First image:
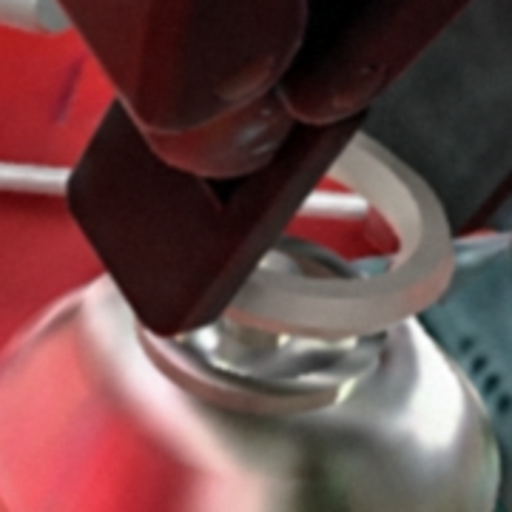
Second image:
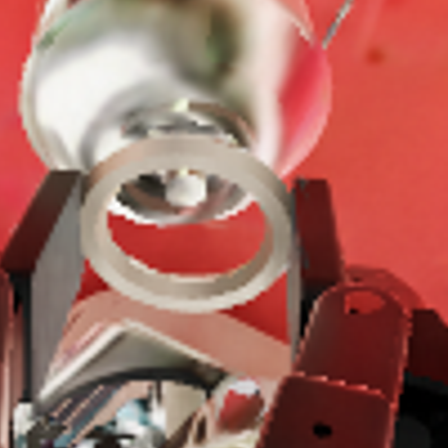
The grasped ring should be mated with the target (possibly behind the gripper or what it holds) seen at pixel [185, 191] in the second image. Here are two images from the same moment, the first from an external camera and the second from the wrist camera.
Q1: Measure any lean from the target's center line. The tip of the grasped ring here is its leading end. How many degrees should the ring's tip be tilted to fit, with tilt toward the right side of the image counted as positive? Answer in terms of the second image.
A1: -8°
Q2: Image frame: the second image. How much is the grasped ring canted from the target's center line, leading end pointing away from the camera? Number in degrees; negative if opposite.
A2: 3
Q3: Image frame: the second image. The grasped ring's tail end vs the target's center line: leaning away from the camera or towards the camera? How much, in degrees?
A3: 3 deg towards
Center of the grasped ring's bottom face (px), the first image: (273, 231)
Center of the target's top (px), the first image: (268, 272)
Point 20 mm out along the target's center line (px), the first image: (293, 131)
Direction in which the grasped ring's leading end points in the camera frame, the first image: [-0.22, 0.73, 0.65]
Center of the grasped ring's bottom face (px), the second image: (187, 215)
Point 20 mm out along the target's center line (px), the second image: (192, 275)
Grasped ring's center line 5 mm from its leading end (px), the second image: (184, 235)
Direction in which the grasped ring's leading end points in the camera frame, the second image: [0.05, -0.50, 0.86]
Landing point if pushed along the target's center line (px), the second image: (185, 192)
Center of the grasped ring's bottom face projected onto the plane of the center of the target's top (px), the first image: (266, 270)
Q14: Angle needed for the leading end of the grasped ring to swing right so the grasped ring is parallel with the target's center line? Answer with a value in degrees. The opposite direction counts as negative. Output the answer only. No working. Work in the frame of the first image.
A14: 7
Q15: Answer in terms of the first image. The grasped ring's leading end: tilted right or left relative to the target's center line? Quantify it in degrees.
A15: 7 deg left
